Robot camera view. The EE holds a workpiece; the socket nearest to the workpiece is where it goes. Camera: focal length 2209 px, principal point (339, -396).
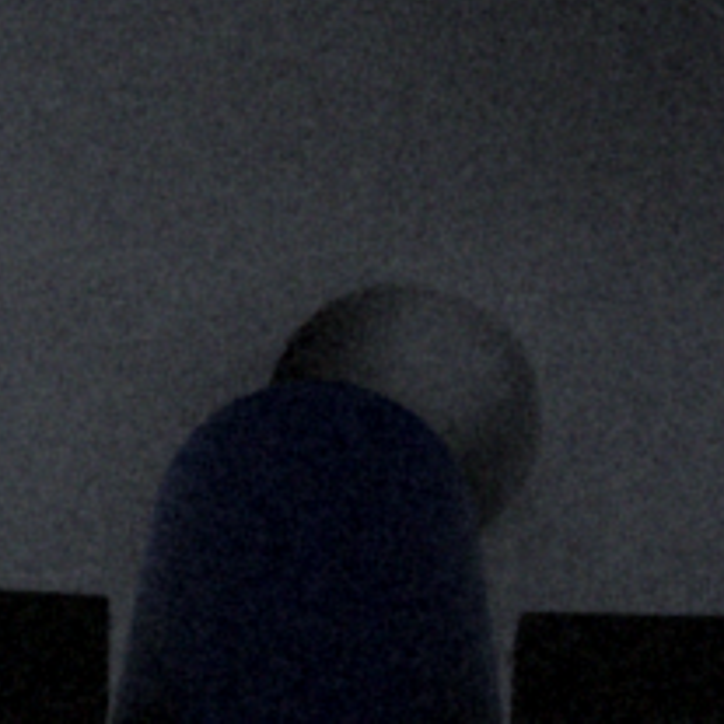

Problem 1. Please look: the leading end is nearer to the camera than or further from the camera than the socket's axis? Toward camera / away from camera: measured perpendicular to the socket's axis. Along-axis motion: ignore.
nearer
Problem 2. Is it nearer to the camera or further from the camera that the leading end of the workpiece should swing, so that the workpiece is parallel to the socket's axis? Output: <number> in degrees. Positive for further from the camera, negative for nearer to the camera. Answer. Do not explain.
0
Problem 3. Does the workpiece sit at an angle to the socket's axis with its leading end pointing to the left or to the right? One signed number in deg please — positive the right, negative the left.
+1
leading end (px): (314, 537)
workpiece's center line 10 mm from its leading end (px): (310, 643)
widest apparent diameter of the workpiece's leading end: 329 px
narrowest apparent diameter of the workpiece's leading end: 320 px
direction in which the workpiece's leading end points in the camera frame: [0.00, -0.05, 1.00]
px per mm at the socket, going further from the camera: 15.8
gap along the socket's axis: 29.3 mm
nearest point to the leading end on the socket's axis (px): (425, 668)
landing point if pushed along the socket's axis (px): (317, 316)
